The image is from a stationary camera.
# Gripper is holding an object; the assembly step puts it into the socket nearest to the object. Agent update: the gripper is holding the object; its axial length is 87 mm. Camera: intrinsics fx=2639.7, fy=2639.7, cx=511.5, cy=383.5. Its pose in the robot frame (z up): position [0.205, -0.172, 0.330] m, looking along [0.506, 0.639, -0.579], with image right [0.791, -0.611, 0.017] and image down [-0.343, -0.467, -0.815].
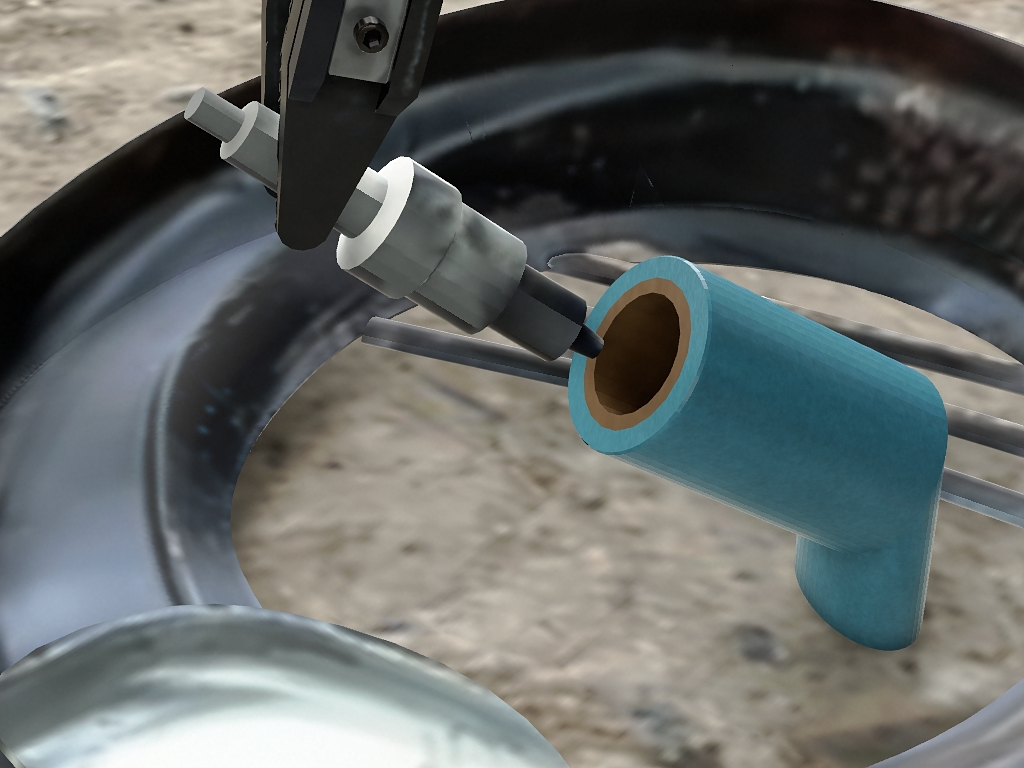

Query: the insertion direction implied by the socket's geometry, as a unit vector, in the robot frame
[0.78, -0.26, -0.57]
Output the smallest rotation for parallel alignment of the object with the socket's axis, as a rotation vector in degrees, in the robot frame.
[4, -5, 7]
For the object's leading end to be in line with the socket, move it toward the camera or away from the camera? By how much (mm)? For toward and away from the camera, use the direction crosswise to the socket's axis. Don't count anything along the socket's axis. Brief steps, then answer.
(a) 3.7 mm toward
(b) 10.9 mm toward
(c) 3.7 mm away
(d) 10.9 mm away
Leading end at (596, 349), socket at (636, 353)
Gap along the axis ≈ 5.5 mm
Pushed straight in, it lands at (620, 359)
Its miss has a component of 12.4 px away from the camera
Scale that way ≈ 3.32 px/mm
Offset = 12.4 / 3.32 = 3.7 mm
=> a
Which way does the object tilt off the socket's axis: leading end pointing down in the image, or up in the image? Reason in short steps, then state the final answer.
Leading end at (596, 349)
50 mm back along its center line: (373, 211)
If it were straight, that would be at (372, 249)
The difference has a component of 35.7 px up in the image
At about 5.99 px/mm, that's 35.7 / 5.99 = 6.0 mm
Its tail end leans asin(6.0 / 50) = 7° that way, so its leading end points down in the image
=> Down
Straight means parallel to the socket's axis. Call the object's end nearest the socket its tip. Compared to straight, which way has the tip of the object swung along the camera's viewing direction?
Toward the camera
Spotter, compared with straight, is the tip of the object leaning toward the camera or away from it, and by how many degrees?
Toward the camera, 7°
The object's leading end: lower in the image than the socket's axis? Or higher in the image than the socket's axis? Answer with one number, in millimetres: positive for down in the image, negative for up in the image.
2.1
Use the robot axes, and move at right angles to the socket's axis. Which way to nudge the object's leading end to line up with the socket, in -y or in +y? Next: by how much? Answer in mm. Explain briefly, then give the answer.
Move down in the image ≈ -2.1 mm, along [-0.62, -0.16, -0.77]
Move away from the camera ≈ -3.7 mm, along [0.11, 0.95, -0.29]
y: -2.1 × -0.16 + -3.7 × 0.95 = -3.2 mm
=> -y, 3.2 mm
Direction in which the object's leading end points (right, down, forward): [0.77, 0.46, 0.45]
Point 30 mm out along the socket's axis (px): (506, 295)
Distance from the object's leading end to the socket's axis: 4.3 mm
